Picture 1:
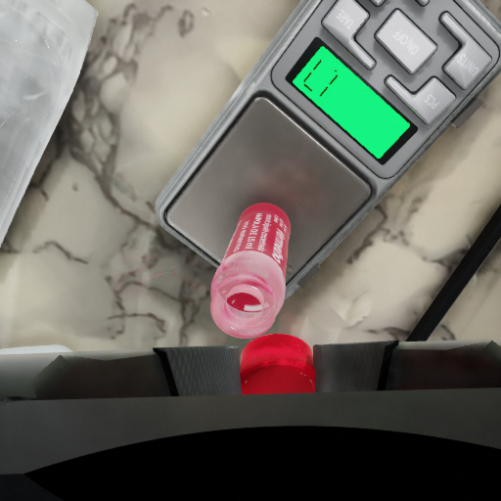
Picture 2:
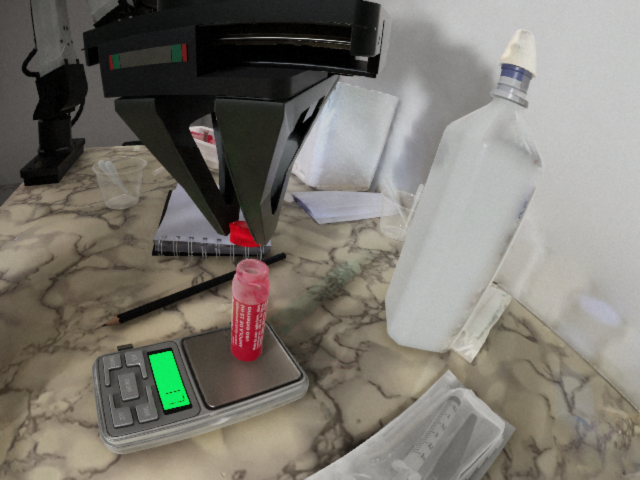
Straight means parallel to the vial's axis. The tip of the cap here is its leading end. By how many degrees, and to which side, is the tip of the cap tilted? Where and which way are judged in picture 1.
8° to the left
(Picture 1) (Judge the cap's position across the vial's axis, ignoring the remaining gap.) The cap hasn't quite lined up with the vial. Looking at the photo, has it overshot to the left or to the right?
It has overshot to the right.
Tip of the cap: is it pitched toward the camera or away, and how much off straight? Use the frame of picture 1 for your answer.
Toward, 15°
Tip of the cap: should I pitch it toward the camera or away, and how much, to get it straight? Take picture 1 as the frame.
Away, 15°
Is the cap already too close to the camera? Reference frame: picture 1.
No
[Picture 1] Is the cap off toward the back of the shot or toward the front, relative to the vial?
Toward the back
